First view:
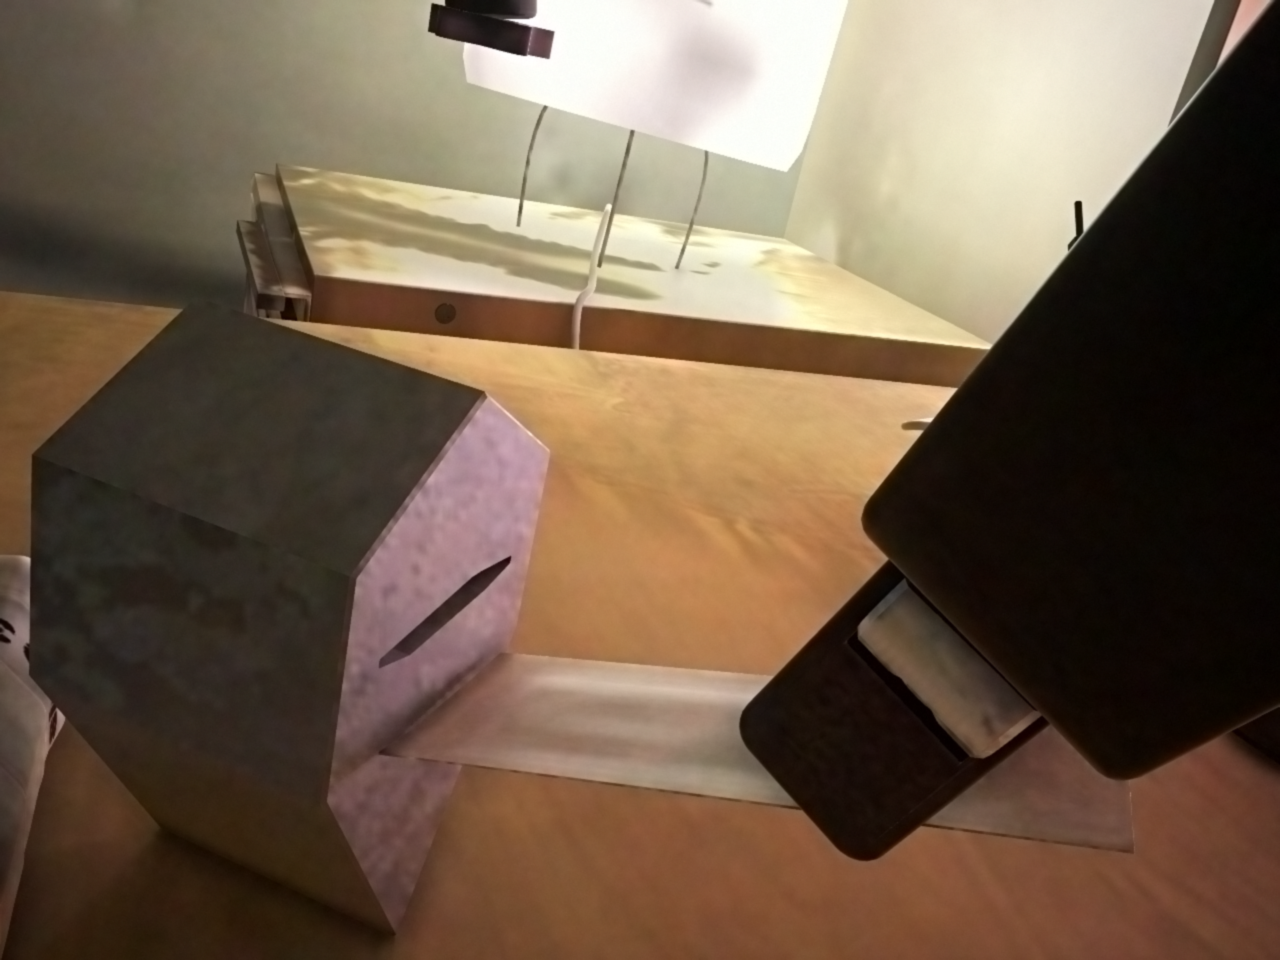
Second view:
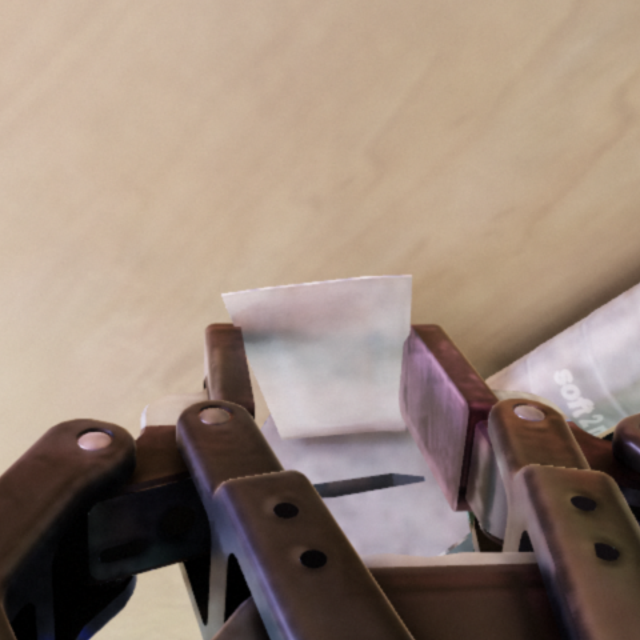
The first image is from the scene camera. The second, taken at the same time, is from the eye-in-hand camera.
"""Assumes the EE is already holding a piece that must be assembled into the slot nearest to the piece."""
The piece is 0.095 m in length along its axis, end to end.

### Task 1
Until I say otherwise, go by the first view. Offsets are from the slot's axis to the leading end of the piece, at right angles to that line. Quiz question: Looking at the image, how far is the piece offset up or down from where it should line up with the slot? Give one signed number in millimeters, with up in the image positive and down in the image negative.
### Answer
-13.1 mm
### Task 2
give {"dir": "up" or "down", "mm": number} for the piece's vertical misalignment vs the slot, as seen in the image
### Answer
{"dir": "down", "mm": 13.1}
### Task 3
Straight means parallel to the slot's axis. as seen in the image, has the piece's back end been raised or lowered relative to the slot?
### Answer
it's been raised.
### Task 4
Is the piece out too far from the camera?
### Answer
Yes
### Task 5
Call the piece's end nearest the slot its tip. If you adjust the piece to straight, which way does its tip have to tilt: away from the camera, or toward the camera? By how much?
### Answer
Toward the camera, 12 degrees
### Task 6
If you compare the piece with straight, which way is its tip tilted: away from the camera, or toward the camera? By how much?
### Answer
Away from the camera, 12 degrees
